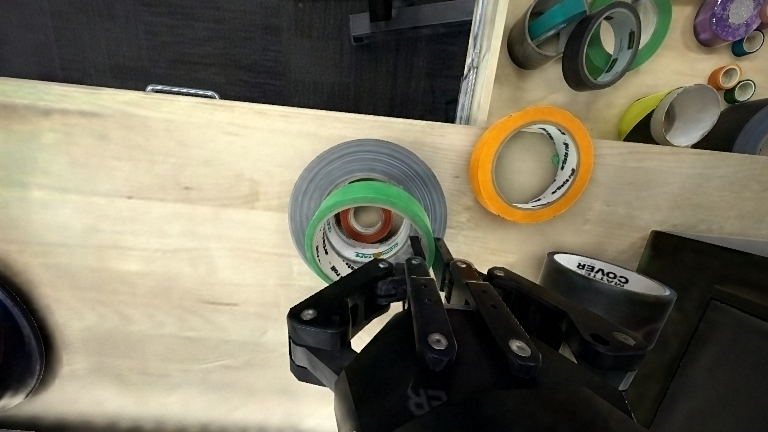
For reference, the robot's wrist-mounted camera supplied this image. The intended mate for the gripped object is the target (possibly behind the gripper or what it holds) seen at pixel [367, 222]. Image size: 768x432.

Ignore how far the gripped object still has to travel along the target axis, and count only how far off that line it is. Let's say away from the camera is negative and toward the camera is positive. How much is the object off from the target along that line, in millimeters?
-3.1 mm
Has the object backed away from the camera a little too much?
Yes
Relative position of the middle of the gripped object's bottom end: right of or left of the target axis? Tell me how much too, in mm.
Right, 6.0 mm
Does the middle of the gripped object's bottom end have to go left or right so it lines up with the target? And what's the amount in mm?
Left, 6.0 mm
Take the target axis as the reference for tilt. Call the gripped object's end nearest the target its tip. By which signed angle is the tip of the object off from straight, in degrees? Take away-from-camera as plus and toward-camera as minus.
-17.0°
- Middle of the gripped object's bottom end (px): (372, 234)
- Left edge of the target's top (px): (287, 203)
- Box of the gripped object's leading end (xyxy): [315, 180, 430, 276]
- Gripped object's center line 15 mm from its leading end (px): (370, 245)
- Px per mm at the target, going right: 1.1
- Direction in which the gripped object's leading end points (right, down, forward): [0.04, -0.50, 0.87]
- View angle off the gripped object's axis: 35.0°
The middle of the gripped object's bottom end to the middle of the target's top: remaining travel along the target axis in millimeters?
Unclear at this size: probably 12 to 33 mm. A closer look would help.
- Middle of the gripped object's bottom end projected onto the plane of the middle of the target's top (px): (373, 227)
